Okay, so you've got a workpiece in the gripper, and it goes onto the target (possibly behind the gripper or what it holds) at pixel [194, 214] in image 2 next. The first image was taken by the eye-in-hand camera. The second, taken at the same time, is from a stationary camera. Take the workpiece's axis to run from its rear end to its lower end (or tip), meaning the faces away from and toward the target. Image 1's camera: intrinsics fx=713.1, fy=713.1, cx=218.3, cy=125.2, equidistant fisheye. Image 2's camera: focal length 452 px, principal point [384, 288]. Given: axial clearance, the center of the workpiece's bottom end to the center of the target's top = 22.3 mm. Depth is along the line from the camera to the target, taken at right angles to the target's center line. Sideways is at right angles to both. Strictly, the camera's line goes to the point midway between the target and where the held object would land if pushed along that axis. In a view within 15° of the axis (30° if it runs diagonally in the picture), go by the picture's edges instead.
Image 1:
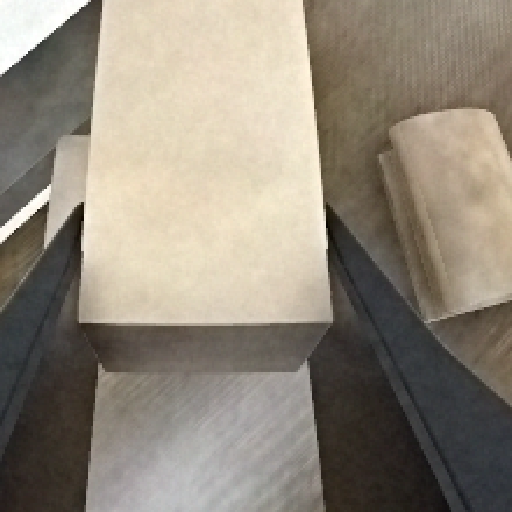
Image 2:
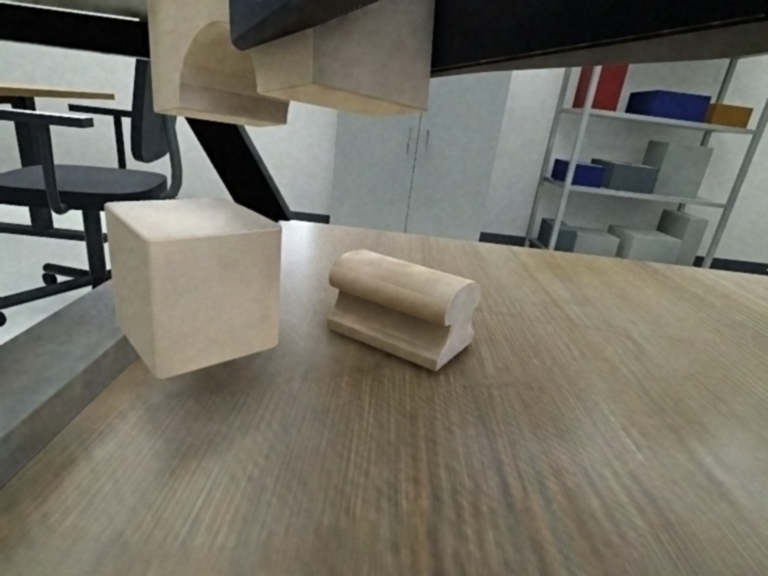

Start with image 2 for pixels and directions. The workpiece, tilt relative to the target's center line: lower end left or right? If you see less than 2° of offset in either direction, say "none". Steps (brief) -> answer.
Lower end at [276, 112]
10 mm back along its center line: [276, 63]
If it were straight, that would be at [278, 62]
The difference has a component of 1.0 px left
At about 4.84 px/mm, that's 1.0 / 4.84 = 0.2 mm
Its rear end leans asin(0.2 / 10) = 1° that way, so its lower end points right
Answer: none
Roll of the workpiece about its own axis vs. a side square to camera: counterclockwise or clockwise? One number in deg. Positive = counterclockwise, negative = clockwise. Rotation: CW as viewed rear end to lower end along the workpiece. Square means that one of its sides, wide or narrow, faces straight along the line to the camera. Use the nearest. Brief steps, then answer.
Across its lower end, its midline runs from [214, 101] to [327, 121]
Square to the camera, that would run from [207, 106] to [342, 118]
So it's rolled about 34° counterclockwise
Answer: 34
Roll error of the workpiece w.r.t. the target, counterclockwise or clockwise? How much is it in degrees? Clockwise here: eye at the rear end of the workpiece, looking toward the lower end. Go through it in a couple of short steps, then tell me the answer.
Across its lower end, its midline runs from [214, 101] to [327, 121]
Matched to the target, that would run from [212, 102] to [329, 121]
So it's rolled about 3° counterclockwise
Answer: 3° counterclockwise
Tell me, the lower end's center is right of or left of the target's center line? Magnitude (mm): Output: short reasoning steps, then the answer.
Lower end at [276, 112], target at [194, 214]
Gap along the axis ≈ 22.3 mm
Pushed straight on, it lands at [274, 212]
Its miss has a component of 79.9 px right
Scale that way ≈ 4.64 px/mm
Offset = 79.9 / 4.64 = 17.2 mm
Answer: 17.2 mm right
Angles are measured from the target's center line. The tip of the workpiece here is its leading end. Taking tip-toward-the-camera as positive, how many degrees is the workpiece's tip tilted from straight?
9 degrees
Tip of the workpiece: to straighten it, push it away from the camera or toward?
Away
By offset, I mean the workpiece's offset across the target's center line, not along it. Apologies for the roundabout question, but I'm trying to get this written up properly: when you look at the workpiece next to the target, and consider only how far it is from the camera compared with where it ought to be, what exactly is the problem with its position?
It's too far from the camera
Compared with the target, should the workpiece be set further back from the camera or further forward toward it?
Further forward
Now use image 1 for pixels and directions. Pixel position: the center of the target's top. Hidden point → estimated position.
[116, 206]
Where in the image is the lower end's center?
[200, 189]
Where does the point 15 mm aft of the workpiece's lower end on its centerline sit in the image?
[201, 145]
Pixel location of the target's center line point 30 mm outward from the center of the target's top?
[87, 154]
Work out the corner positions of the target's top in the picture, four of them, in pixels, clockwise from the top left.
[55, 132], [191, 136], [183, 286], [39, 278]
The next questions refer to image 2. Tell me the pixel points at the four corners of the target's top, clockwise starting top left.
[99, 201], [225, 196], [289, 226], [146, 239]
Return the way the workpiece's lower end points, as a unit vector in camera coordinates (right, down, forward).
[-0.05, 0.97, 0.22]
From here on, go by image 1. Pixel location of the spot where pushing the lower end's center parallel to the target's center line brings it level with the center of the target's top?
[205, 223]
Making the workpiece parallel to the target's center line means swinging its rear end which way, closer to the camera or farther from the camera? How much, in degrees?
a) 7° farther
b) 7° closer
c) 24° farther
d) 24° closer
b
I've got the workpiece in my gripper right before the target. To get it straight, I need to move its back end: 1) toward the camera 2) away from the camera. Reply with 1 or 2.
1
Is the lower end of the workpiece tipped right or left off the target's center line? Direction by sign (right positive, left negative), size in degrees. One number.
-6
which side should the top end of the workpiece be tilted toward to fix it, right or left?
left
